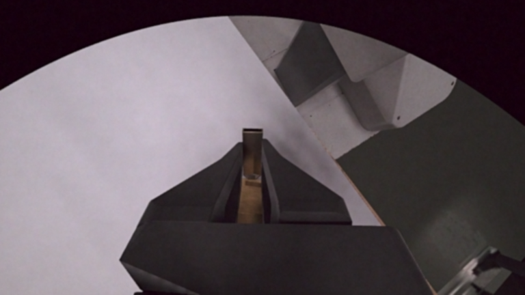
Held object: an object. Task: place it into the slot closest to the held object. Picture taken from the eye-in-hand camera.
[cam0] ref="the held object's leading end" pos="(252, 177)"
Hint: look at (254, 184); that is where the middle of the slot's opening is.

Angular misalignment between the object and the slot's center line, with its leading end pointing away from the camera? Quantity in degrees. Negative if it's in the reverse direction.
15

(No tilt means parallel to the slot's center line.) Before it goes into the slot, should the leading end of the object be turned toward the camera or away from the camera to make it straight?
toward

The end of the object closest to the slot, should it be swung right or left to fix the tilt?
It should be swung left.

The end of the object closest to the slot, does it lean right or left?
It leans right.

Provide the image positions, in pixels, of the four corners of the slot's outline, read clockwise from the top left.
(245, 180), (264, 183), (264, 187), (245, 185)

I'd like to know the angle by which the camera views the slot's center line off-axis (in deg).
59 degrees

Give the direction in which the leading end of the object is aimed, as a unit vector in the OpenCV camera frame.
[-0.04, 0.81, 0.59]

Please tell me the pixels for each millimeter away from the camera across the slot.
0.8

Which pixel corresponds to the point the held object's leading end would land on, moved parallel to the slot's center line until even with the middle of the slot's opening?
(250, 184)
